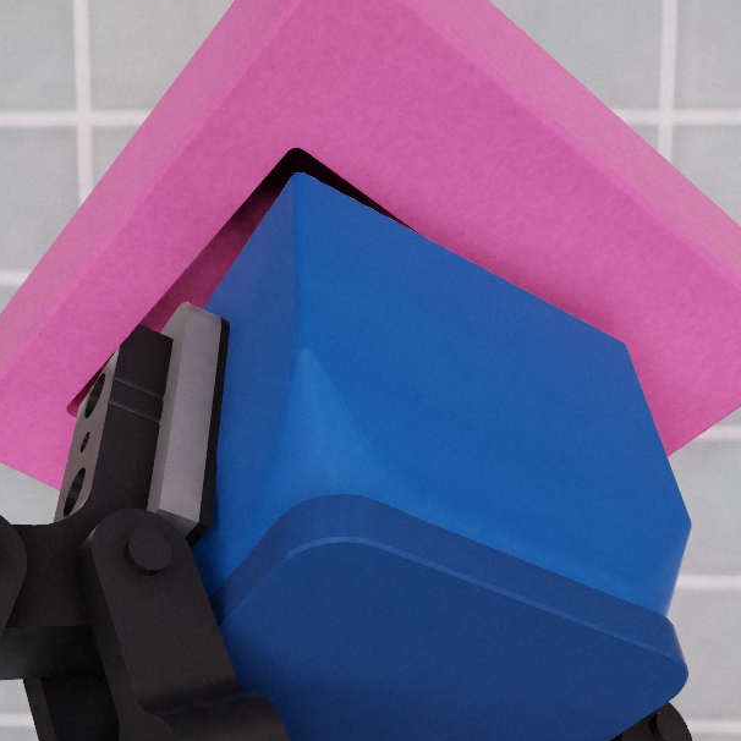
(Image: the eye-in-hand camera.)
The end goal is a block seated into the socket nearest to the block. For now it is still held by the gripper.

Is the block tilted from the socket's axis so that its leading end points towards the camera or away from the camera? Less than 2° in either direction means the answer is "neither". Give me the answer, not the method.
neither

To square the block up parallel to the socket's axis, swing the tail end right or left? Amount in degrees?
1° left

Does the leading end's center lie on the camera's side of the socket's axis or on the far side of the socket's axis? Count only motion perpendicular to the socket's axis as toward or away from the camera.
camera's side

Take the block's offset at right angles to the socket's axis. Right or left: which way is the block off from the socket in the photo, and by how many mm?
Right, 5.6 mm

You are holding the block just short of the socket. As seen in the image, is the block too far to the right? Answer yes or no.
Yes

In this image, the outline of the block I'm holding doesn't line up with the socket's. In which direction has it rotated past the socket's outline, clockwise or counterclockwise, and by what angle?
Counterclockwise, 7°.

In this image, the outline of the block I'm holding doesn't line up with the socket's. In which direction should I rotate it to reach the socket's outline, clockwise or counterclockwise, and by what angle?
Clockwise, 7°.

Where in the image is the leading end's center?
[361, 397]

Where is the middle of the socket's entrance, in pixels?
[327, 388]

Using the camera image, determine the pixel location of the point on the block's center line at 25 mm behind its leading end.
[371, 511]

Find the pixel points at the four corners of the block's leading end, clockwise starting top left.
[296, 167], [630, 344], [407, 559], [109, 446]

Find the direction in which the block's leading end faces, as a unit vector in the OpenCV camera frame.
[-0.04, -0.71, 0.70]

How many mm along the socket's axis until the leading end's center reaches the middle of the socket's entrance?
6.6 mm

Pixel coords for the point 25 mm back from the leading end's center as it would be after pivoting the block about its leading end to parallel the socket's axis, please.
[367, 510]

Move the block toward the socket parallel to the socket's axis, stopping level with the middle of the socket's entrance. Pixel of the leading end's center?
[359, 371]
